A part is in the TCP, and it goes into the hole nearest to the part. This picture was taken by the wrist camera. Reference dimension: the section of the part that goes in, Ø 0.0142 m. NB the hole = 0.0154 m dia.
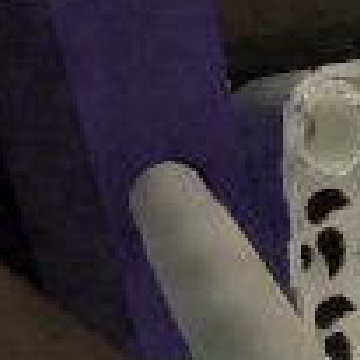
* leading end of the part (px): (166, 197)
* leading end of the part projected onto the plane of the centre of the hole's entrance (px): (136, 185)
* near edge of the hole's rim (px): (138, 187)
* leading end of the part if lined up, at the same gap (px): (205, 214)
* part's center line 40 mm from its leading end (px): (226, 304)
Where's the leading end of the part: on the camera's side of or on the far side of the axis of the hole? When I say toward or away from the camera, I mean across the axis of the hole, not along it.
camera's side
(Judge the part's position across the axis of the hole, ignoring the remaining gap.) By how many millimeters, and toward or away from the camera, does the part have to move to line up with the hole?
8.2 mm away from the camera.
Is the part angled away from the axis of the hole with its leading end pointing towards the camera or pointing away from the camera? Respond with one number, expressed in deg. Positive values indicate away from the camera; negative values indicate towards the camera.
+8.3
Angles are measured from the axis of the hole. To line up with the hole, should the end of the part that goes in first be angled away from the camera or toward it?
toward
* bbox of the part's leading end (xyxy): [129, 160, 203, 233]
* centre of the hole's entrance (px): (174, 202)
